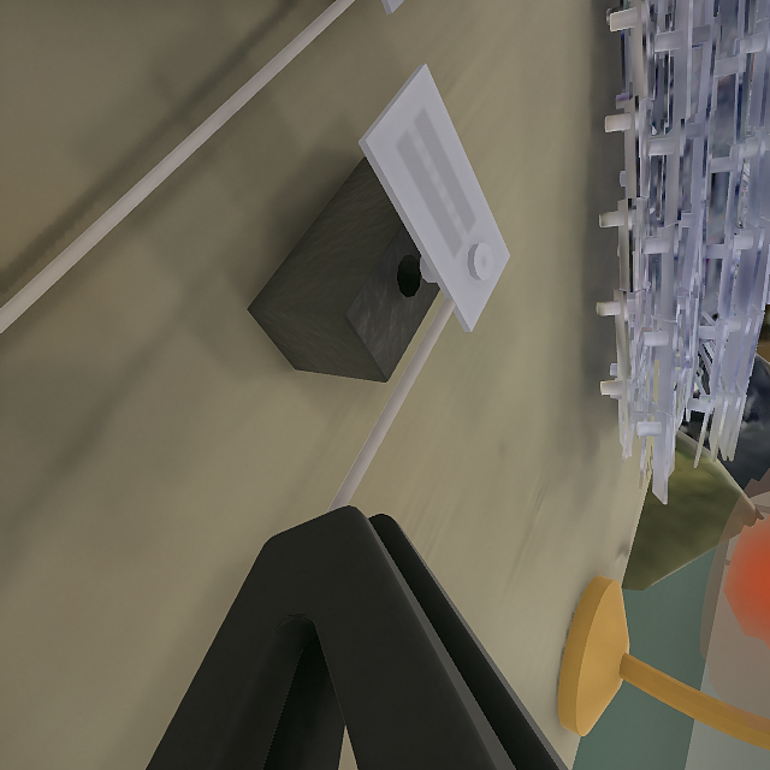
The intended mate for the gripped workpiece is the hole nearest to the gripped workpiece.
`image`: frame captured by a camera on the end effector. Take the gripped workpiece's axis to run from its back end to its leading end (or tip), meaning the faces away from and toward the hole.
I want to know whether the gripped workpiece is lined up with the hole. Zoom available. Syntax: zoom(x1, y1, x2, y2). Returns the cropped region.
zoom(370, 180, 500, 310)
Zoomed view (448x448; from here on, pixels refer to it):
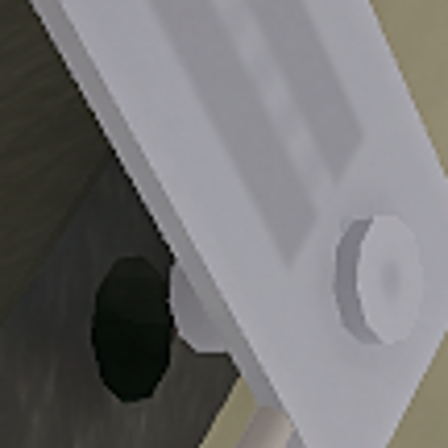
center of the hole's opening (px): (133, 330)
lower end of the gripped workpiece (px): (202, 296)
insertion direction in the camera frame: [-0.80, -0.12, 0.59]
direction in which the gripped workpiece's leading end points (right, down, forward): [-0.76, -0.06, 0.64]
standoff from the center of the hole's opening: 3 mm
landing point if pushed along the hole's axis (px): (154, 296)
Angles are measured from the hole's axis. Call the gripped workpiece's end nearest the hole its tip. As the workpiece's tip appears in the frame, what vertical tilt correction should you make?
Tip tilted up
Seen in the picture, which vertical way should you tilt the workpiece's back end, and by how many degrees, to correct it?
Down, 4°
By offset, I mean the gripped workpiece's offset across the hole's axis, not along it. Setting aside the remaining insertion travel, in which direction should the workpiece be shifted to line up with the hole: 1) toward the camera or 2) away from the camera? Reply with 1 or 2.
1
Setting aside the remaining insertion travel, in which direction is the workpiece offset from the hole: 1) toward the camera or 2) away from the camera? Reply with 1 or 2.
2
